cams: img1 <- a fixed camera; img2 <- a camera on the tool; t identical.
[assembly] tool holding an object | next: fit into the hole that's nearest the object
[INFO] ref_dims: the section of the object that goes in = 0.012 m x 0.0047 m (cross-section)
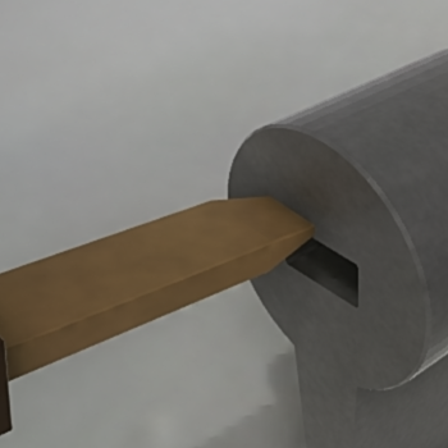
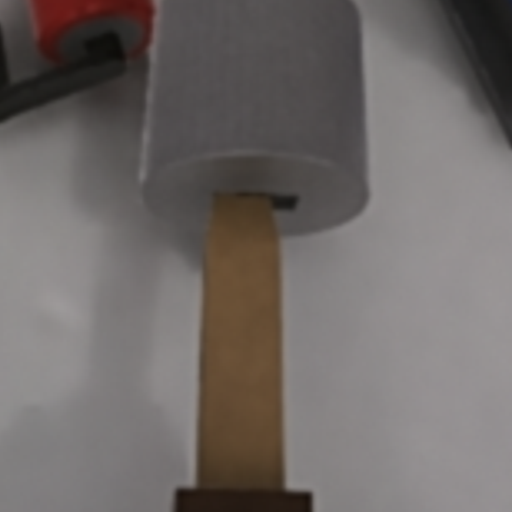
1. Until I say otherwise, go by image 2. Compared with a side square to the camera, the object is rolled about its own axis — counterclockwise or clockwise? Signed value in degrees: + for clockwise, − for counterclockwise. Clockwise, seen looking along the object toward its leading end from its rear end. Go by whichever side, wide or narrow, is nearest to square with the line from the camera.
+7

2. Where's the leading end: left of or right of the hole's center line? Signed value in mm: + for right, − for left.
-2

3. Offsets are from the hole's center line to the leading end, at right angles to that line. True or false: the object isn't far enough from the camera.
True

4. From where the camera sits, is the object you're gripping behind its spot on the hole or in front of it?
In front

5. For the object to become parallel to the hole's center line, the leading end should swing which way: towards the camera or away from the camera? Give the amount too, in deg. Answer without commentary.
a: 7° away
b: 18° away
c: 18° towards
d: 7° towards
d

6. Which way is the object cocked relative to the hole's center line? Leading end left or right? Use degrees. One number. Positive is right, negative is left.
-1
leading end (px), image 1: (292, 215)
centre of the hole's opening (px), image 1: (320, 264)
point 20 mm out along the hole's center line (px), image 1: (203, 330)
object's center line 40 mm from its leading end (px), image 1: (10, 323)
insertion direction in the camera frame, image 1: [0.64, -0.43, 0.64]
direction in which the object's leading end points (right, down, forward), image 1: [0.62, -0.34, 0.70]
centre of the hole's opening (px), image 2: (255, 201)
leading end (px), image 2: (241, 196)
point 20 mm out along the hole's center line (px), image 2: (253, 317)
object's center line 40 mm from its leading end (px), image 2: (239, 455)
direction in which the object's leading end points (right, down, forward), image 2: [0.00, -0.79, 0.61]
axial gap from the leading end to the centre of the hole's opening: 2 mm
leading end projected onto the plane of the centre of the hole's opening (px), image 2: (242, 183)
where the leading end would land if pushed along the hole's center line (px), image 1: (305, 209)
